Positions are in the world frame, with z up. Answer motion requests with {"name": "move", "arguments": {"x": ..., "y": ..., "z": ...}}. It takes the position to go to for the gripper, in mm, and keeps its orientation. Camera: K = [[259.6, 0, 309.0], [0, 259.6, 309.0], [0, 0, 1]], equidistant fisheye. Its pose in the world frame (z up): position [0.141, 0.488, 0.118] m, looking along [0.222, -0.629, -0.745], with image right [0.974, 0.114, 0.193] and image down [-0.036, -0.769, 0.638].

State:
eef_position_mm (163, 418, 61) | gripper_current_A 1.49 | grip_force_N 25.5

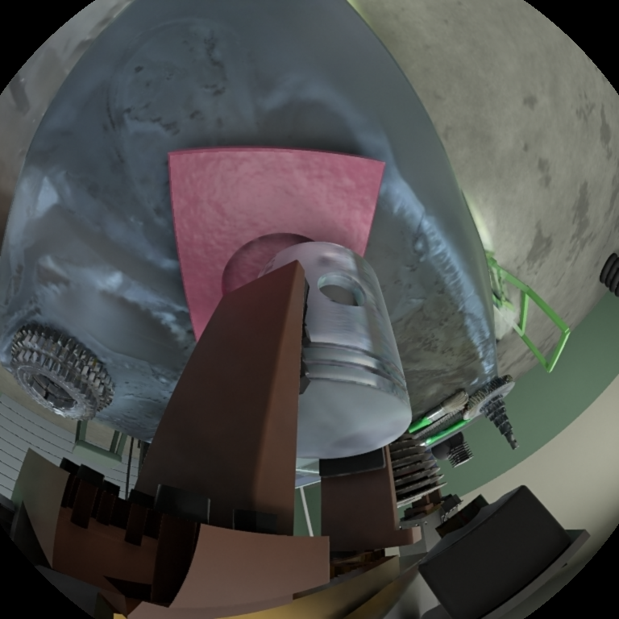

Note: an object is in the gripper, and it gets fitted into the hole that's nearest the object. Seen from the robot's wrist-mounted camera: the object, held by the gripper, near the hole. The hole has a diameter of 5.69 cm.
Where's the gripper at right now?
(163, 418, 61)
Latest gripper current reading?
1.49 A
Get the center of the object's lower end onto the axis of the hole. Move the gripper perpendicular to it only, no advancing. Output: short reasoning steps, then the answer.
Now at (163, 418, 61)
Move by (-15, -3, 0)
x: 163 - 15 = 148
y: 418 - 3 = 415
z: 61 + 0 = 61
So: {"name": "move", "arguments": {"x": 148, "y": 415, "z": 61}}
